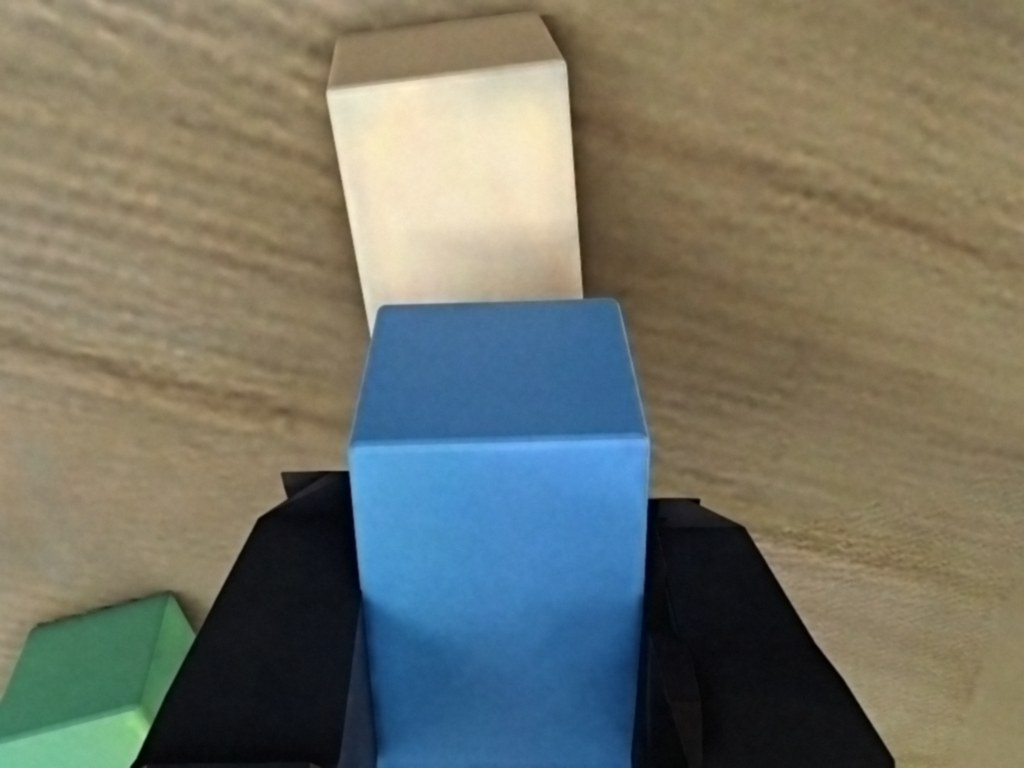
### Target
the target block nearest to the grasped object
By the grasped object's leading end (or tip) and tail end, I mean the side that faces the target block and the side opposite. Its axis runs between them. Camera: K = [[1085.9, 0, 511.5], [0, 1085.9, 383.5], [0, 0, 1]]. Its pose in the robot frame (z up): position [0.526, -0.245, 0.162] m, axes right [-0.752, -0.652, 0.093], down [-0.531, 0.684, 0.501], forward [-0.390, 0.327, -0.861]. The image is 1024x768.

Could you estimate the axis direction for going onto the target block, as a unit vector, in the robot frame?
[0.00, 0.00, -1.00]
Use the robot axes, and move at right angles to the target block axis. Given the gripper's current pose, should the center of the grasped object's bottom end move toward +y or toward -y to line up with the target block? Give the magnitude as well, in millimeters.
11.8 mm -y
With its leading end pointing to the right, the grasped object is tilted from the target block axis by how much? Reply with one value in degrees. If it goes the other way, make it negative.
+5
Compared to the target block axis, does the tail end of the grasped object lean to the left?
yes
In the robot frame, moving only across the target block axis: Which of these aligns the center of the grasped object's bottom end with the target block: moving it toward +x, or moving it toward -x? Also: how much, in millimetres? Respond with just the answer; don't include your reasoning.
13.0 mm +x
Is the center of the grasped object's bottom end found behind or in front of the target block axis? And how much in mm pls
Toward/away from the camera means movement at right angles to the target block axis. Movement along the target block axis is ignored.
17.5 mm behind
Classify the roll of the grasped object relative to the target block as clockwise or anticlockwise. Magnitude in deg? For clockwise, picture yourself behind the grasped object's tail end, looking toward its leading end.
5° clockwise
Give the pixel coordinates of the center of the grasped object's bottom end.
[506, 510]
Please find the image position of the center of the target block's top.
[474, 297]
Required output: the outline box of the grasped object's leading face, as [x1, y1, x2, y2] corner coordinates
[376, 296, 633, 683]
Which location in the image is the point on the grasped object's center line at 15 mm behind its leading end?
[507, 591]
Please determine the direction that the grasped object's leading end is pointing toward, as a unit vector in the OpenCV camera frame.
[-0.01, -0.50, 0.87]
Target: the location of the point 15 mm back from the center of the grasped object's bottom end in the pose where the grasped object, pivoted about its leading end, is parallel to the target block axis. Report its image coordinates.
[518, 591]
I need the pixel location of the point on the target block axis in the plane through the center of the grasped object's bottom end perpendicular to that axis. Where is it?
[487, 389]
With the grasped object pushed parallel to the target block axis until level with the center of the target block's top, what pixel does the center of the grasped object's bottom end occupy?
[490, 406]
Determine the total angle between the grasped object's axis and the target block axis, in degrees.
5
